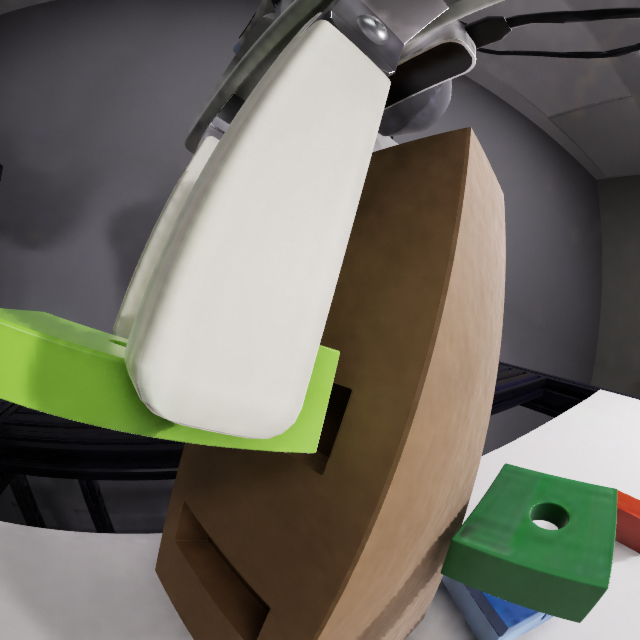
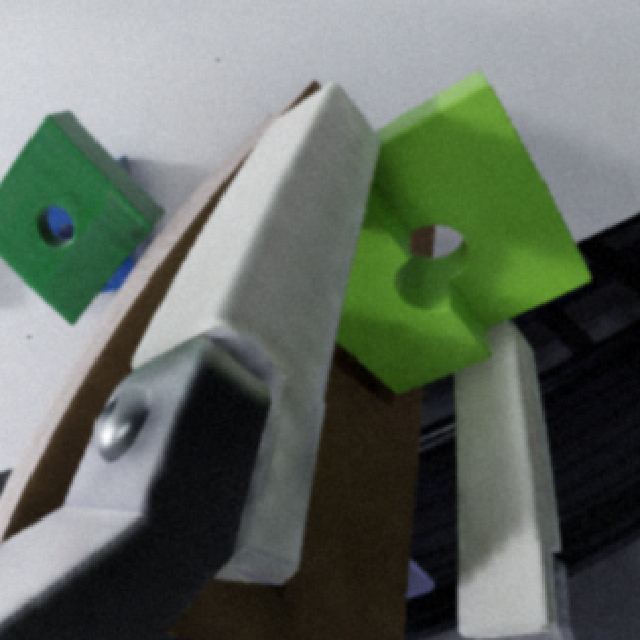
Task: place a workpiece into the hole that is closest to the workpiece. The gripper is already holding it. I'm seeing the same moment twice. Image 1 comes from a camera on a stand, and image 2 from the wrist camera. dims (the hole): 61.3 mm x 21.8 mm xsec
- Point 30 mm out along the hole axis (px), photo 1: (172, 371)
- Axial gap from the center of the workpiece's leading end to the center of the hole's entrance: 10.8 mm
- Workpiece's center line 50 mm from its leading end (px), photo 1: (59, 323)
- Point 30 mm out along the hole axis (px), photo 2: (413, 280)

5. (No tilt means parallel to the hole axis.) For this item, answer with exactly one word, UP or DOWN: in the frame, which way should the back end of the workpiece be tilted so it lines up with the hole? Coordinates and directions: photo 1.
UP
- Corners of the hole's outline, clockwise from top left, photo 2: (263, 228), (399, 355), (393, 409), (235, 279)

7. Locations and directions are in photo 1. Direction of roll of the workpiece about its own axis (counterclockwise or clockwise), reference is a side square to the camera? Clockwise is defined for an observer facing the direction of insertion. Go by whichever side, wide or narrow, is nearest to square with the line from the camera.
Clockwise
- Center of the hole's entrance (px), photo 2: (329, 324)
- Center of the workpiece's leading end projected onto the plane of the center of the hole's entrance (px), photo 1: (286, 387)
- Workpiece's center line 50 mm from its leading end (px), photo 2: (510, 216)
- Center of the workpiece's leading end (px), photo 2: (332, 306)
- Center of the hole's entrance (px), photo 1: (264, 398)
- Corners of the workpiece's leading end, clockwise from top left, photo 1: (223, 335), (342, 351), (318, 454), (209, 391)

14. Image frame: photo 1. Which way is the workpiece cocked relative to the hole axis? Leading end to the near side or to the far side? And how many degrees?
Near side, 5°

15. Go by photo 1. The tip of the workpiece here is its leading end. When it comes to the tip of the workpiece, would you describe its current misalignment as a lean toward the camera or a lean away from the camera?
Toward

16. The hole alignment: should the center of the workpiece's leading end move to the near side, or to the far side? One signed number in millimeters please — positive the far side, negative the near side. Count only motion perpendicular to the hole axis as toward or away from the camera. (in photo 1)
8.5

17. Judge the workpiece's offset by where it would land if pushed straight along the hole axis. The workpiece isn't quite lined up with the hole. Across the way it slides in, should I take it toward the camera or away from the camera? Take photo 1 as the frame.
away
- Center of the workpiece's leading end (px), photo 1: (255, 378)
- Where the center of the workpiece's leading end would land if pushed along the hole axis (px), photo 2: (304, 321)

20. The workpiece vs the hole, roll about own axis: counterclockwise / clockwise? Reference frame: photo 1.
Counterclockwise

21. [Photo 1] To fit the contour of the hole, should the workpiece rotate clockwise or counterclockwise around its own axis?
Clockwise

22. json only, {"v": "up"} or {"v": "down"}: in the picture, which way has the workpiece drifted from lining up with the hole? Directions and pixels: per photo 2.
{"v": "up"}

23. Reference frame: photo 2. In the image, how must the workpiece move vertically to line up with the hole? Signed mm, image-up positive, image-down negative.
-3.9 mm
